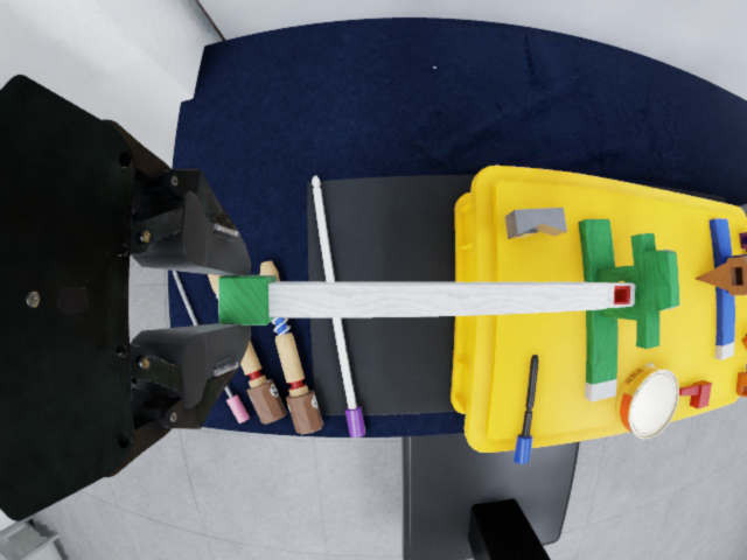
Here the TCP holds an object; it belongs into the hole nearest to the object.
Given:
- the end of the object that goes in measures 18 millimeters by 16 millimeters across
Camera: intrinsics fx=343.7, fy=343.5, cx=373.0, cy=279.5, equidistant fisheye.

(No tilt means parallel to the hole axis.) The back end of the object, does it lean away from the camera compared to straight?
No
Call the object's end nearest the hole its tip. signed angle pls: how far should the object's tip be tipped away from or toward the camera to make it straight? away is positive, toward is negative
-10°
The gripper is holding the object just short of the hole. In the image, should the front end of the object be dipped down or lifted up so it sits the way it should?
up
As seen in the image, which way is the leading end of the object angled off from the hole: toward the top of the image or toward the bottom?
bottom
